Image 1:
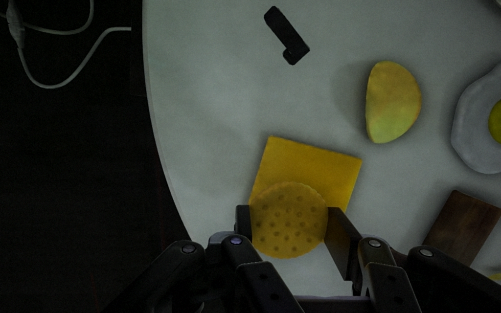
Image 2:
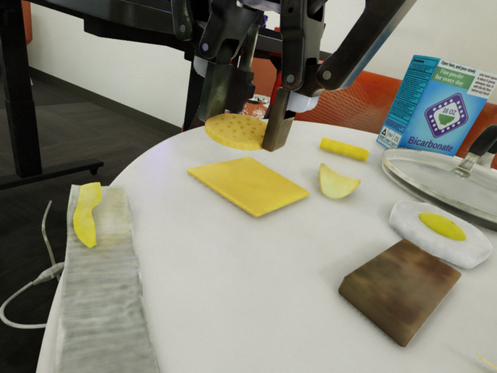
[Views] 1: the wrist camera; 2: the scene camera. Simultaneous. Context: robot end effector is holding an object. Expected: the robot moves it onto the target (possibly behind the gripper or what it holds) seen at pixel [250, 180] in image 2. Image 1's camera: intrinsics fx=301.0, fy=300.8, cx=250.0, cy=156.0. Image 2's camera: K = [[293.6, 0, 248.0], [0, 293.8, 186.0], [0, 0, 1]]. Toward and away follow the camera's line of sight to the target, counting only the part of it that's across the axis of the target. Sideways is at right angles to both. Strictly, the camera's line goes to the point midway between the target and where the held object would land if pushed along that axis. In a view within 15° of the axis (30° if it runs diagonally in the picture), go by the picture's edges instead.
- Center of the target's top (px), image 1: (301, 193)
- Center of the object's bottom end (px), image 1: (286, 219)
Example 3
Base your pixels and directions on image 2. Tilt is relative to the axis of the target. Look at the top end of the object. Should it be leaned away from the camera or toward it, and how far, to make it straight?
Away from the camera, 7 degrees
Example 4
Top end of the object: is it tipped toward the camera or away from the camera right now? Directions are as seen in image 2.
toward
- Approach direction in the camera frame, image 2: [-0.23, 0.86, 0.45]
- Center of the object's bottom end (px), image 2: (240, 133)
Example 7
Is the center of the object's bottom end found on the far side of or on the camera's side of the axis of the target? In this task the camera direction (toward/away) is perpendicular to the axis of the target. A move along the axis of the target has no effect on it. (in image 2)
Far side
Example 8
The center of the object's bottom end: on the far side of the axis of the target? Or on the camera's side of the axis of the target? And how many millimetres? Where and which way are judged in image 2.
Far side, 2 mm
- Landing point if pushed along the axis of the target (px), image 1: (280, 199)
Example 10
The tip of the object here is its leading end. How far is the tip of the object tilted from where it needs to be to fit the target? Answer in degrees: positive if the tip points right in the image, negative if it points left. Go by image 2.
+2°
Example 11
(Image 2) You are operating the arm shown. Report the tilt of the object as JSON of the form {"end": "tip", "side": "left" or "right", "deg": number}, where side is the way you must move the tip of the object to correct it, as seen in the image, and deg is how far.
{"end": "tip", "side": "left", "deg": 2}
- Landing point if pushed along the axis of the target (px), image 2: (231, 174)
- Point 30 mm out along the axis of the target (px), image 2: (261, 141)
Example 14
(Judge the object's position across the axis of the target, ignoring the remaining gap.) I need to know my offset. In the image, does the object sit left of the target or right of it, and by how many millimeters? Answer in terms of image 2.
Left of it, 15 mm
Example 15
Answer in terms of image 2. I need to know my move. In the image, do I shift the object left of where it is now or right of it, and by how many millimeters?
Right of it, 15 mm
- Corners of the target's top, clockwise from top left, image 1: (266, 134), (364, 159), (333, 247), (241, 225)
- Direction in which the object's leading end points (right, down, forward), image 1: [-0.04, -0.35, 0.94]
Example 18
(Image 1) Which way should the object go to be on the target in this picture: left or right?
right
